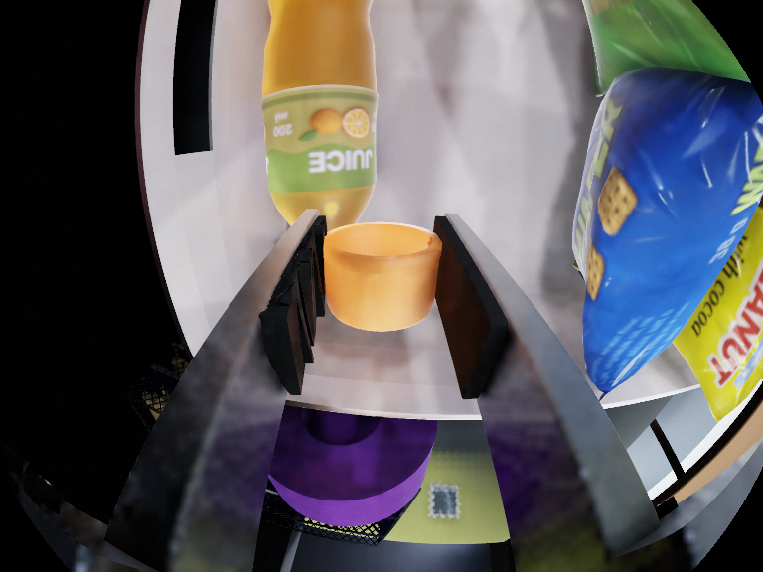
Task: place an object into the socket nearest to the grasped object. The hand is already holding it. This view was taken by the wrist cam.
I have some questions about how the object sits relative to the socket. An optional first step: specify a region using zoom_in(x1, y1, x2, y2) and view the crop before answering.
zoom_in(200, 150, 540, 490)
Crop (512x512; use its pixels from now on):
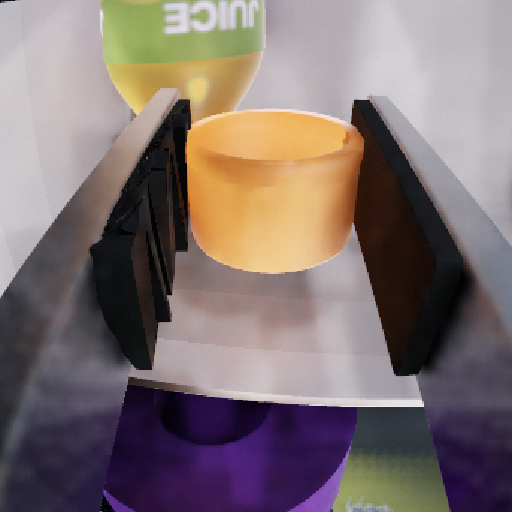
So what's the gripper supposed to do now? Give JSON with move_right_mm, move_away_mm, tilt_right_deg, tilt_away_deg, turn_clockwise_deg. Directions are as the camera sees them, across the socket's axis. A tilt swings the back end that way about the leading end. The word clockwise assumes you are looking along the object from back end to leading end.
{"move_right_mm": -15.2, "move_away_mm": 5.2, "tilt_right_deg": 0, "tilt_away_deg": 1, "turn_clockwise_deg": 0}
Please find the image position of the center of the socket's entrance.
(212, 396)
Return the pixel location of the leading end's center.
(271, 229)
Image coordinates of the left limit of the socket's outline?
(153, 397)
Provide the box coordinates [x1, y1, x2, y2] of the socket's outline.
[154, 354, 271, 445]
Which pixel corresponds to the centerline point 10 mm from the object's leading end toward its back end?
(272, 181)
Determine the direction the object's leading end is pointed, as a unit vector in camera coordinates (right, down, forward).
[-0.01, 0.89, 0.46]
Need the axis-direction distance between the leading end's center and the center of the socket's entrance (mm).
54
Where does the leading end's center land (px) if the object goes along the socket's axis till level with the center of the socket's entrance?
(270, 408)
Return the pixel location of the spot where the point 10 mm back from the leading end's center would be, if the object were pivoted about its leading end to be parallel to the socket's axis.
(272, 180)
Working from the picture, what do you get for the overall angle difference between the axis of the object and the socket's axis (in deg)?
1
